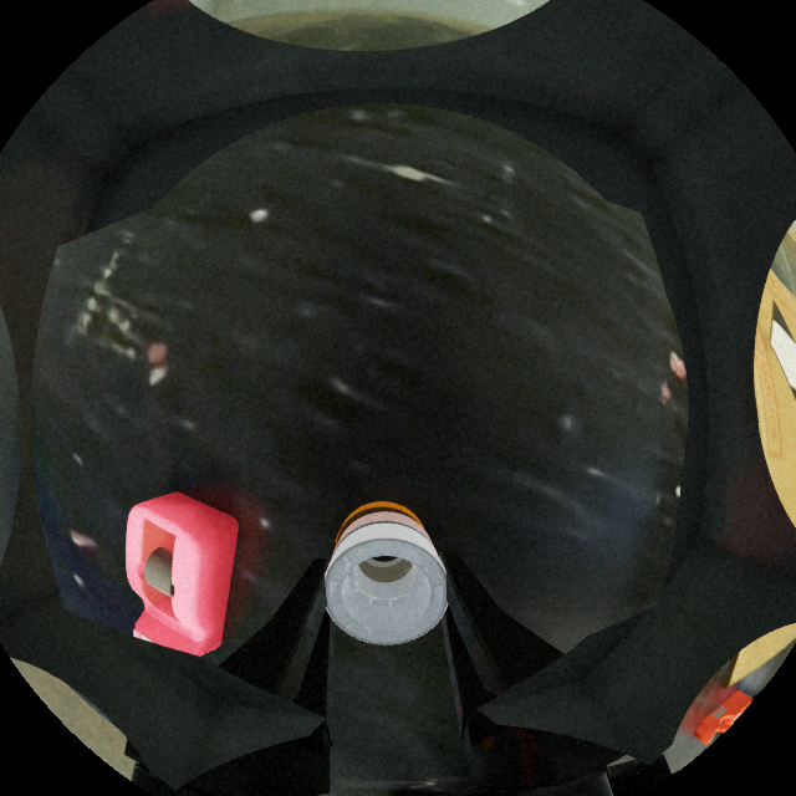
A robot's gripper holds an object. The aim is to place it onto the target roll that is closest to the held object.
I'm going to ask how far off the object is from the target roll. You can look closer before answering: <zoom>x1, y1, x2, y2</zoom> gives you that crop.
<zoom>290, 430, 510, 650</zoom>
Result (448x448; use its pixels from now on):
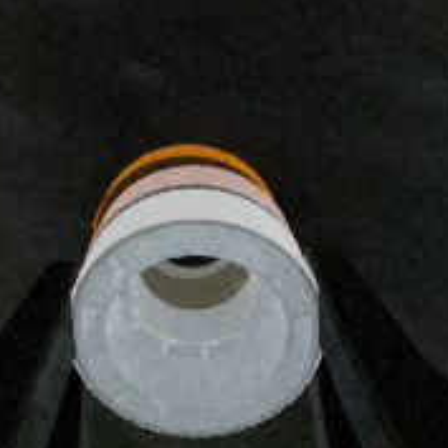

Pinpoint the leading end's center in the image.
(195, 292)

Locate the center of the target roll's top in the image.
(194, 287)

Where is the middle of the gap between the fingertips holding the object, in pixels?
(194, 277)

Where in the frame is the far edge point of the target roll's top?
(194, 381)

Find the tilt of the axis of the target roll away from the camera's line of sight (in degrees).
22 degrees

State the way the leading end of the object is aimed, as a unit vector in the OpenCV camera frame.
[-0.04, 0.16, 0.99]

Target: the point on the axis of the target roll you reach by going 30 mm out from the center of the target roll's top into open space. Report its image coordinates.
(194, 356)

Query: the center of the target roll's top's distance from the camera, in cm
13.4 cm

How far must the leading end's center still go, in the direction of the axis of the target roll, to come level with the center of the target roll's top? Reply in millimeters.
20.4 mm

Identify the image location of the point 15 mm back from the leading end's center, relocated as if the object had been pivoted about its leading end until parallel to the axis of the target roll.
(195, 330)

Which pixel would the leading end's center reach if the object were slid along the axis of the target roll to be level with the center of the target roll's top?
(195, 254)

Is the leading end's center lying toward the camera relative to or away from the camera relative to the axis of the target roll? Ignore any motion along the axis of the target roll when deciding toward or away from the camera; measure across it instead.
toward

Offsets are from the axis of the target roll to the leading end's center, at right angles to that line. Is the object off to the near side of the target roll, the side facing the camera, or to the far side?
near
